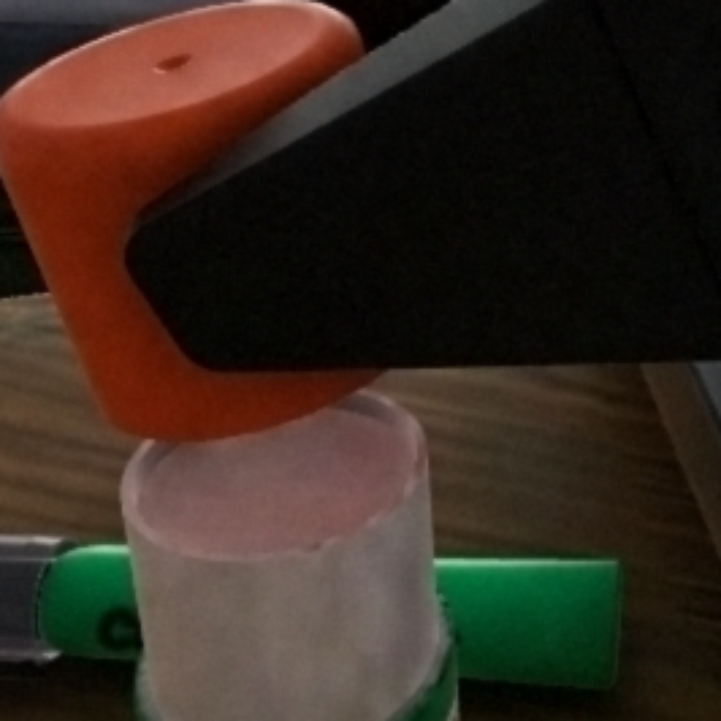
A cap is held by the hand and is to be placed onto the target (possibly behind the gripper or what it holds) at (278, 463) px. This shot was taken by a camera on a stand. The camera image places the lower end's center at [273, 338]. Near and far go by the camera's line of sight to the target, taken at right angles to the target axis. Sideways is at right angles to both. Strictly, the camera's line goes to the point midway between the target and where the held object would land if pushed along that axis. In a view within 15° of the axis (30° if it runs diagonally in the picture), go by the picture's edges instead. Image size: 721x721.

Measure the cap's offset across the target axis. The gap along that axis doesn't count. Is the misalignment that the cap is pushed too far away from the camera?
Yes
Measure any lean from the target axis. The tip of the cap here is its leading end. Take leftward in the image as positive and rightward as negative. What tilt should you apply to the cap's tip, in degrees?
12°
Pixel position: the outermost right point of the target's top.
[427, 439]
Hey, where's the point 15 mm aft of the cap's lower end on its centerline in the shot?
[210, 166]
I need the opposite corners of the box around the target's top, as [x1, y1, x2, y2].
[119, 381, 427, 562]
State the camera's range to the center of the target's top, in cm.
12.1 cm
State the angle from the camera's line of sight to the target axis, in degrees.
54°
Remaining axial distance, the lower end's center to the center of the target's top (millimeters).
10 mm
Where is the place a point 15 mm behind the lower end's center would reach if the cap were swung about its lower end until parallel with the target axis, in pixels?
[255, 161]
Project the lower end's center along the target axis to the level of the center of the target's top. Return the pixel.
[284, 448]
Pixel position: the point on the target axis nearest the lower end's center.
[266, 352]
